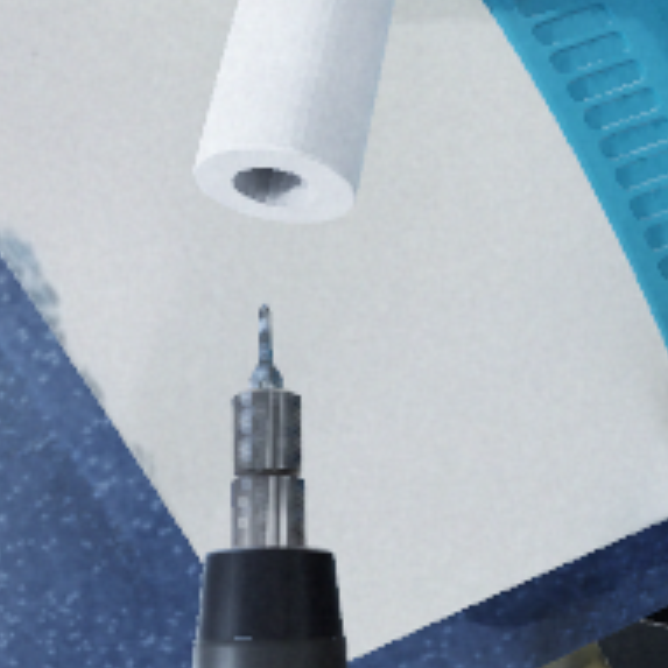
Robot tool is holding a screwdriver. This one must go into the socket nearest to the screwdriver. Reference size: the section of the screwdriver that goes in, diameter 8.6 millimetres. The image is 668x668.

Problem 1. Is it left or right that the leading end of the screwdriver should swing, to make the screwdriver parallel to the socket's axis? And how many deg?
right, 11°

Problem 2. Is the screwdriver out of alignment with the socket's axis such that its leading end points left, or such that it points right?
left

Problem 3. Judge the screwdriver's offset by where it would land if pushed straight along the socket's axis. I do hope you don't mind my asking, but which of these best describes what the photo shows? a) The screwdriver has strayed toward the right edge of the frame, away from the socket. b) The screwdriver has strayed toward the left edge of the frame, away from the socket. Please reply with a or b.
a
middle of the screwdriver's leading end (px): [264, 303]
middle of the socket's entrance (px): [274, 188]
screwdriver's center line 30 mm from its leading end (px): [269, 549]
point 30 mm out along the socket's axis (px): [227, 411]
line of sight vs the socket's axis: 63°
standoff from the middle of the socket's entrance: 16 mm
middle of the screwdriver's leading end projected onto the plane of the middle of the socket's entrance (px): [288, 191]
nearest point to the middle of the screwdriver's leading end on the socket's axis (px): [250, 300]
